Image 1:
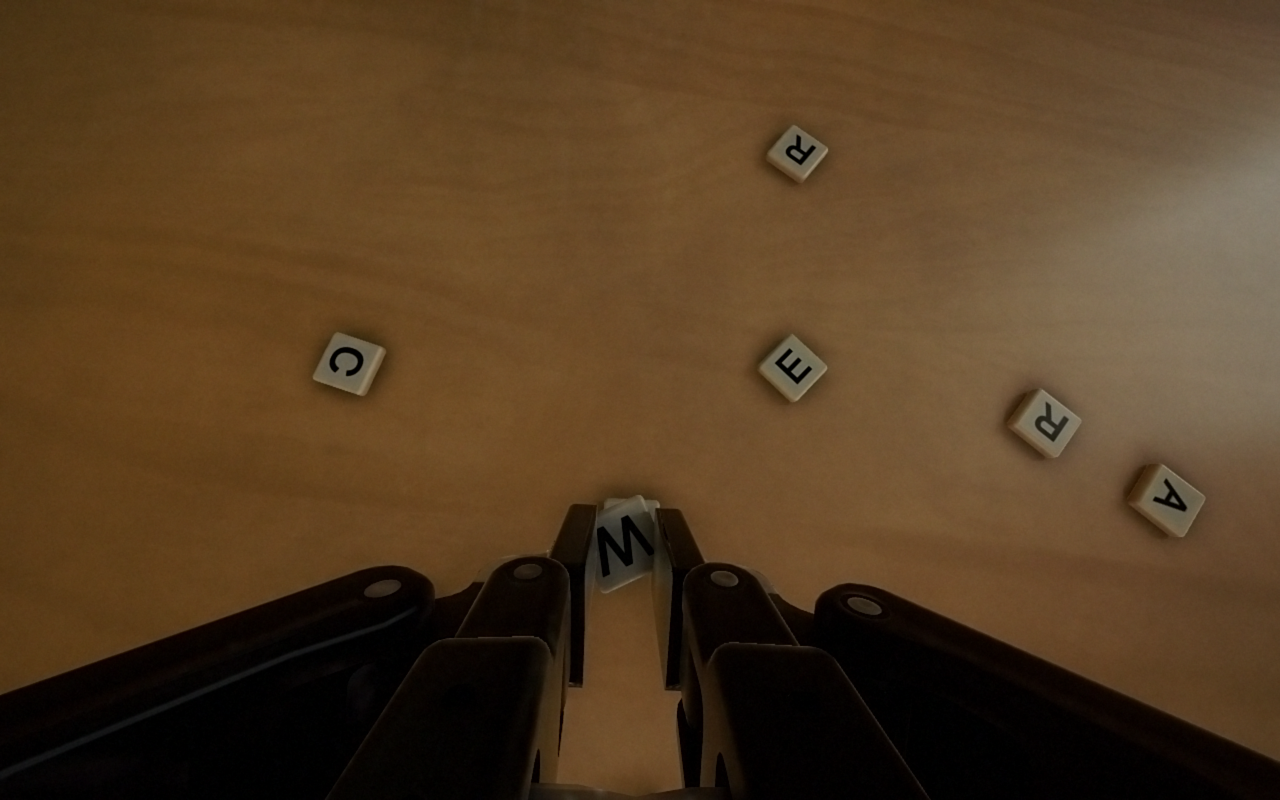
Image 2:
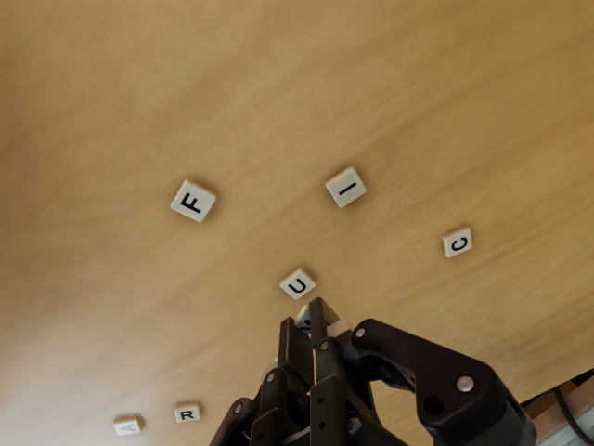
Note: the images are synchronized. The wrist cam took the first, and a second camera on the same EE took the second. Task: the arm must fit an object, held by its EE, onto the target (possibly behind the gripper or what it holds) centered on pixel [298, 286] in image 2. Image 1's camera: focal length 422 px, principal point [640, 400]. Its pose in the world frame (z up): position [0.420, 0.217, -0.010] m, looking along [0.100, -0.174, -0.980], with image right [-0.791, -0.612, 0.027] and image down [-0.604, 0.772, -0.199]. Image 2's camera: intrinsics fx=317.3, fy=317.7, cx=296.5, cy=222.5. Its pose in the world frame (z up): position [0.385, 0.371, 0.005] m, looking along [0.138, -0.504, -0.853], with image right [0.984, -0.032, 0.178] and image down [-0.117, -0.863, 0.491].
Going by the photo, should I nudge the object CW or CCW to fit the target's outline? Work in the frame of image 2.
Nudge it 26.1° CW.

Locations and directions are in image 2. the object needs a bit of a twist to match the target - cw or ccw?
cw

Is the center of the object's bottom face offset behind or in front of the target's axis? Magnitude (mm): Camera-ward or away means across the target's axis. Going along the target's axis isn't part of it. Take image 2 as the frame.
1.5 mm in front

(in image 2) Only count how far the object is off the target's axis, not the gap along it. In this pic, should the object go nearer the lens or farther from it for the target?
Farther

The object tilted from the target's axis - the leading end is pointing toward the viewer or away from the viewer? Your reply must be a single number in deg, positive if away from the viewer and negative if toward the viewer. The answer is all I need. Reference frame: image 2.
-1.3
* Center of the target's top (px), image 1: [630, 528]
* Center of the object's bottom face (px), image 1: [622, 541]
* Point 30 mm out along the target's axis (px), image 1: [631, 539]
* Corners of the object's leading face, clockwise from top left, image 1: [575, 522], [640, 493], [669, 560], [602, 592]
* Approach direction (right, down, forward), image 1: [-0.03, 0.20, 0.98]
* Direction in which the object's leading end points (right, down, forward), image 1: [-0.05, 0.21, 0.98]
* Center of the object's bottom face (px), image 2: [311, 317]
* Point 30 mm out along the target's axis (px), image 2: [307, 319]
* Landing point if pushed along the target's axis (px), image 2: [301, 283]
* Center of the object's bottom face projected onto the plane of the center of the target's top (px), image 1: [623, 529]
